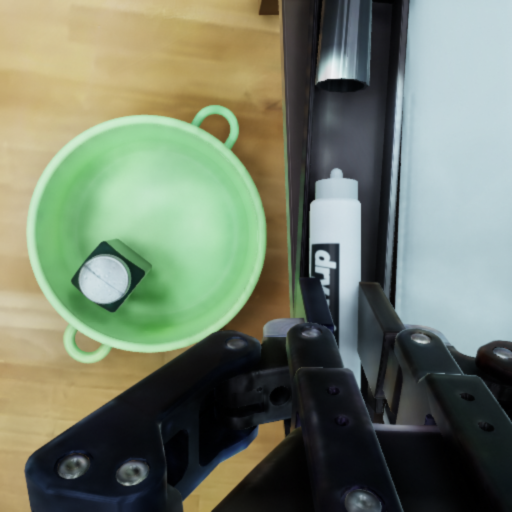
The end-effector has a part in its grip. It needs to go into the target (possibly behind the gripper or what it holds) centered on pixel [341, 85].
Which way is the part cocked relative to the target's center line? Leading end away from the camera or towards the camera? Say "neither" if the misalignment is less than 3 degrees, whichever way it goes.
away
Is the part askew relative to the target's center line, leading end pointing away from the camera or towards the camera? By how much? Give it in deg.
7 degrees away
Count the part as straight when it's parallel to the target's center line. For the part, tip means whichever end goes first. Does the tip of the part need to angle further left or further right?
Further right
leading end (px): (336, 168)
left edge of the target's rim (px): (319, 85)
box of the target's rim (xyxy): [319, 79, 364, 91]
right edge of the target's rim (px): (364, 85)
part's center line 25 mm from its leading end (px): (336, 239)
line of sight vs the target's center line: 75 degrees
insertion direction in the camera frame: [0.05, -1.00, -0.07]
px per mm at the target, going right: 2.9
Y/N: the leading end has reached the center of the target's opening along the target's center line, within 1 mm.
no
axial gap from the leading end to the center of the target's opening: 29.0 mm
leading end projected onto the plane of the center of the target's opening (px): (341, 83)
